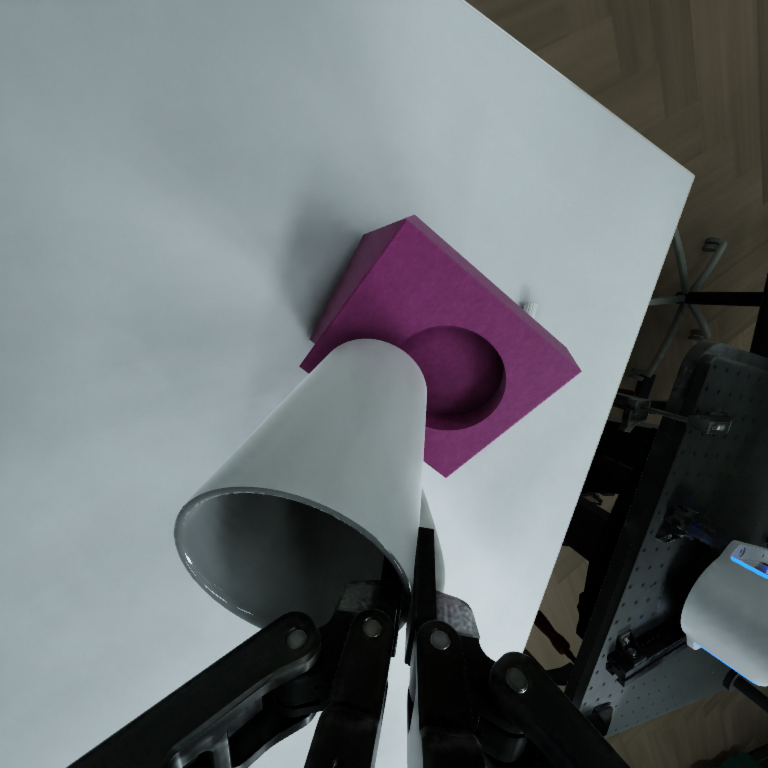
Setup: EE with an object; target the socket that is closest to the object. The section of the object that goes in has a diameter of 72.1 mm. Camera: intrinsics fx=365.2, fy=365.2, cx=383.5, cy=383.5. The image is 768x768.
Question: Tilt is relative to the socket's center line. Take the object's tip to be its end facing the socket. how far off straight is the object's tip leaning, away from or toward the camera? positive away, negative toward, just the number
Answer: -2°

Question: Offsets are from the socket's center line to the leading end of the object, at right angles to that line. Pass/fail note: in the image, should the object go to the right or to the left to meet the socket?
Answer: To the right

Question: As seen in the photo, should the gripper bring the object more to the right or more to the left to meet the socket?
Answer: It should bring it more to the right.

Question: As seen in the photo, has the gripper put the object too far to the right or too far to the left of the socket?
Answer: It has put it too far to the left.

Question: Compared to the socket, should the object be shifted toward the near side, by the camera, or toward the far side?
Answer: Toward the near side, 15.6 mm.

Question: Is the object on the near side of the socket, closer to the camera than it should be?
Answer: No
